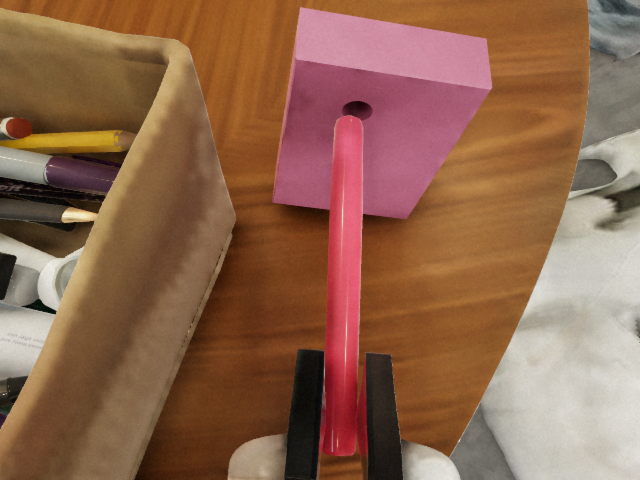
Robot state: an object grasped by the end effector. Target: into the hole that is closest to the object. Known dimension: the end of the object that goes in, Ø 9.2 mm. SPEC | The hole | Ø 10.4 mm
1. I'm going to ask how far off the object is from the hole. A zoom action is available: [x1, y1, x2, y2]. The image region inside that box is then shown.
[250, 0, 460, 210]
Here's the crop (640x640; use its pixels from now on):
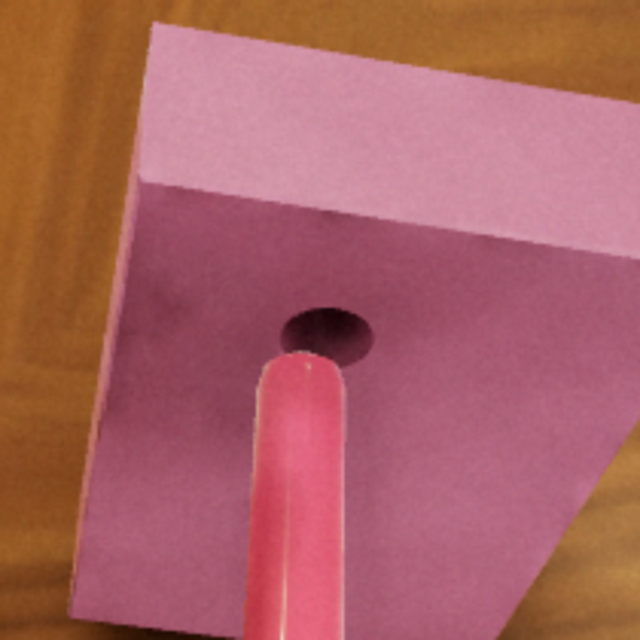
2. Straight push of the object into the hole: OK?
No. Tilt the object's rear end 11° to the near side, pivoting on its leading end. Shift the object 2.5 mm right and 8.8 mm to the far side. Then push it straight in.
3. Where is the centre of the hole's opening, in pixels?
[326, 339]
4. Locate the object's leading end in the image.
[302, 362]
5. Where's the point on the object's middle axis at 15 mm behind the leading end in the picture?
[297, 498]
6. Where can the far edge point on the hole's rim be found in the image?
[325, 369]
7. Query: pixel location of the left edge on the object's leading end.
[262, 362]
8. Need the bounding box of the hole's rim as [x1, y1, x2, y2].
[279, 307, 374, 369]
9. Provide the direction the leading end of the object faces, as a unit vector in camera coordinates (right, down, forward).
[0.04, -0.96, 0.27]
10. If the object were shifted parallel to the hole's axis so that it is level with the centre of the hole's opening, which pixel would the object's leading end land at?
[304, 283]
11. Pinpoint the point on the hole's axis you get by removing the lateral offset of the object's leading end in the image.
[324, 416]
